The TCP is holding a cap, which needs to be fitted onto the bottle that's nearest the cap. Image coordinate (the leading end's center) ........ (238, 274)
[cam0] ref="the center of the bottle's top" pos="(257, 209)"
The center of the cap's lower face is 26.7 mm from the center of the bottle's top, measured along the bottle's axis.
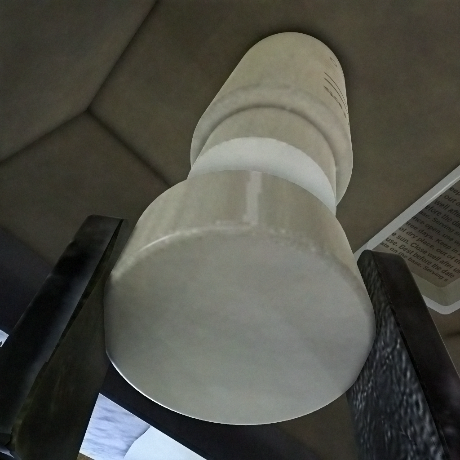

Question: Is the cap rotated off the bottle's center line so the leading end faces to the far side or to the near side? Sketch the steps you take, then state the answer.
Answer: Leading end at (238, 274)
10 mm back along its center line: (236, 309)
If it were straight, that would be at (228, 312)
The difference has a component of 4.9 px to the near side
At about 3.37 px/mm, that's 4.9 / 3.37 = 1.5 mm
Its back end leans asin(1.5 / 10) = 9° that way, so its leading end points to the far side
Final answer: Far side
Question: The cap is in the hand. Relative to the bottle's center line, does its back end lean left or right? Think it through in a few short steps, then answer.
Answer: Leading end at (238, 274)
10 mm back along its center line: (236, 309)
If it were straight, that would be at (228, 312)
The difference has a component of 7.1 px right
At about 5.45 px/mm, that's 7.1 / 5.45 = 1.3 mm
Its back end leans asin(1.3 / 10) = 7° that way, so its leading end points left
Final answer: Right
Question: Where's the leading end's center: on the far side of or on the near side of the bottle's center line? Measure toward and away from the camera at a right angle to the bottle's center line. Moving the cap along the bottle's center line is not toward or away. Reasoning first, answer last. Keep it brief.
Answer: Leading end at (238, 274), bottle at (257, 209)
Gap along the axis ≈ 26.7 mm
Pushed straight on, it lands at (257, 201)
Its miss has a component of 7.7 px to the near side
Scale that way ≈ 3.08 px/mm
Offset = 7.7 / 3.08 = 2.5 mm
Final answer: Near side
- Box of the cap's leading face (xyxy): [128, 169, 351, 349]
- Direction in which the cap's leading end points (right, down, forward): [0.05, -0.53, 0.85]
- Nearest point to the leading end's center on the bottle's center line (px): (239, 282)
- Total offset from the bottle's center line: 2.6 mm
